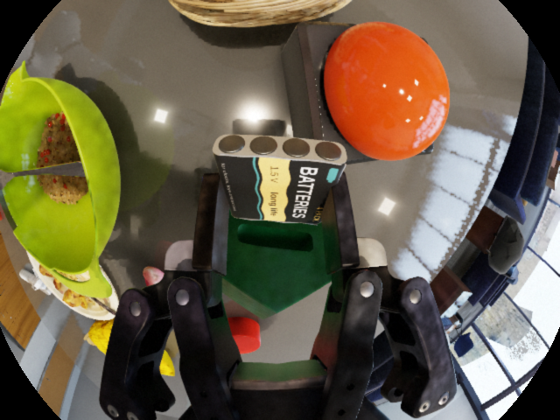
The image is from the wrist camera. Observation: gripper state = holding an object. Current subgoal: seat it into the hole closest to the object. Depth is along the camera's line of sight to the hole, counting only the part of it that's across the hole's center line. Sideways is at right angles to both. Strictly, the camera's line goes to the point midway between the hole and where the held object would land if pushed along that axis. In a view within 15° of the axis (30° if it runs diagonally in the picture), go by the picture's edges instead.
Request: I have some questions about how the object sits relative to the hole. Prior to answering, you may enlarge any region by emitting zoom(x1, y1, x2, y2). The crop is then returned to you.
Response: zoom(150, 100, 370, 320)
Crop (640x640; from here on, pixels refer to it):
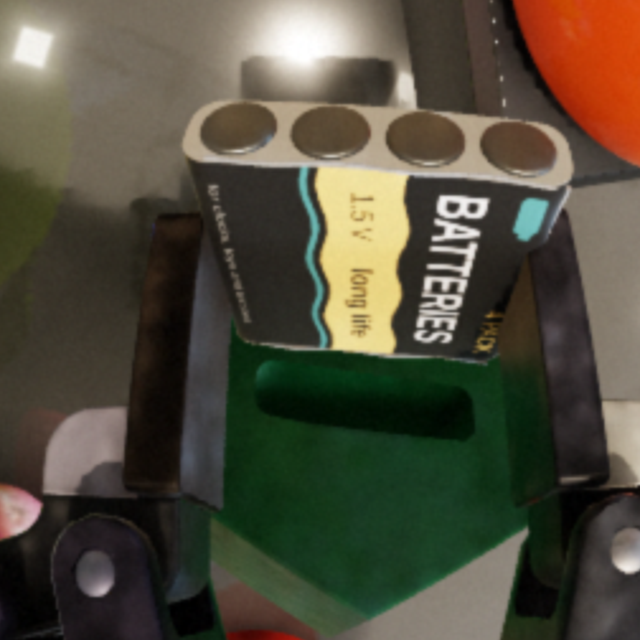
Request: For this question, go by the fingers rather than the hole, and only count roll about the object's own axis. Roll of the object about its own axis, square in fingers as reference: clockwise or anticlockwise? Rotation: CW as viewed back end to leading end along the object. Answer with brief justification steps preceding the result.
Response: Across its leading end, its midline runs from x=238, y=317 to x=500, y=338
Square in the fingers, that would run from x=237, y=328 to x=499, y=327
So it's rolled about 5° clockwise
Final answer: clockwise
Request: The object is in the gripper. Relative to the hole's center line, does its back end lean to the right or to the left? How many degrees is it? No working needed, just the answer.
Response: 11 deg left
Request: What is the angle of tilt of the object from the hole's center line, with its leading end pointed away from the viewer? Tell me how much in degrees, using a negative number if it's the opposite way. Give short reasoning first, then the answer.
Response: Leading end at x=368, y=328
30 mm back along its center line: x=374, y=208
If it were straight, that would be at x=429, y=202
The difference has a component of 25.1 px toward the viewer
At about 4.97 px/mm, that's 25.1 / 4.97 = 5.1 mm
Its back end leans asin(5.1 / 30) = 10° that way, so its leading end points away from the viewer
Final answer: 10
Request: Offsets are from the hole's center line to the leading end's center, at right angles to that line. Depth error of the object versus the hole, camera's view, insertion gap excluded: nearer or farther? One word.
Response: nearer
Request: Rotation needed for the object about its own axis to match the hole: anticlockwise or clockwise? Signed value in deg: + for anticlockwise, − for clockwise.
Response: 4
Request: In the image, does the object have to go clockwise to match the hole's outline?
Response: No.
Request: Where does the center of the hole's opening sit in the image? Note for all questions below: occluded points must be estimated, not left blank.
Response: x=369, y=401
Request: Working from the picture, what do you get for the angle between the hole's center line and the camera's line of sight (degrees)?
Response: 32
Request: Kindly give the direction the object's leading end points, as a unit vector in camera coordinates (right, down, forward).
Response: [-0.04, 0.52, 0.85]
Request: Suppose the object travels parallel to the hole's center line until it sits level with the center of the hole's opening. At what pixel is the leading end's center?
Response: x=335, y=397
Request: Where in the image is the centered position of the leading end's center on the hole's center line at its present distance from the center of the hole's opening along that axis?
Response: x=408, y=333
